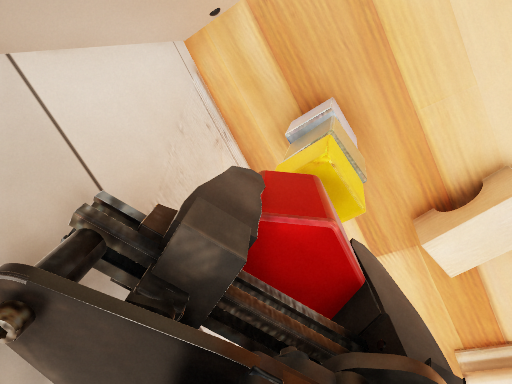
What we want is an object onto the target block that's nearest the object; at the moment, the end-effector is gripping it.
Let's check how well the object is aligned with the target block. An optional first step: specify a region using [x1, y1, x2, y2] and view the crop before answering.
[160, 110, 400, 350]
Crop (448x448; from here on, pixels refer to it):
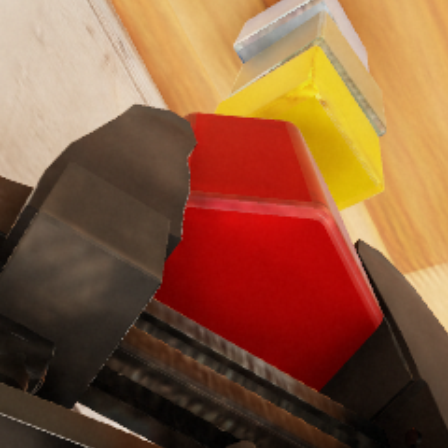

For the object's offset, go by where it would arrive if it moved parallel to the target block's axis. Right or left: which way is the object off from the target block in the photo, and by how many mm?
Left, 9.9 mm

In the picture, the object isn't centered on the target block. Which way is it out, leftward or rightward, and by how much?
Leftward, 9.9 mm

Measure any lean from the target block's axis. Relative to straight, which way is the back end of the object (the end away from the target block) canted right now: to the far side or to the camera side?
Camera side

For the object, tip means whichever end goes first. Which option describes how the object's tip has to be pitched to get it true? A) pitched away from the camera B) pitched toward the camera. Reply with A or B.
B

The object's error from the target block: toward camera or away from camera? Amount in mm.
Away from camera, 5.7 mm.

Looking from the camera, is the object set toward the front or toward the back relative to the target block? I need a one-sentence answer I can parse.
It is set toward the back.

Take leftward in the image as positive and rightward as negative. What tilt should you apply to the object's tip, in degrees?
-8.8°

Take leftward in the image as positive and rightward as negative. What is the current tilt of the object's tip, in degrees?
8.8°

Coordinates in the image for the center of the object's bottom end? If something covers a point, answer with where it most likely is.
(231, 202)

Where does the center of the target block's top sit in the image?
(288, 171)

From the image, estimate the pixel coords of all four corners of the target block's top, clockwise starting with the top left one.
(194, 151), (313, 82), (387, 192), (266, 248)

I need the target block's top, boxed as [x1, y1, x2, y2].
[194, 82, 387, 248]

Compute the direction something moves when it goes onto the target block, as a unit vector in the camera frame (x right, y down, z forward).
[0.24, -0.43, 0.87]

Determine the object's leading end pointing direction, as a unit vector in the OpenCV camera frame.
[0.06, -0.34, 0.94]

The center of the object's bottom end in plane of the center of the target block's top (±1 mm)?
no

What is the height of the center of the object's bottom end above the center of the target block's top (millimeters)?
8.5 mm

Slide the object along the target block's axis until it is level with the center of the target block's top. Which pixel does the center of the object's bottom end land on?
(237, 182)
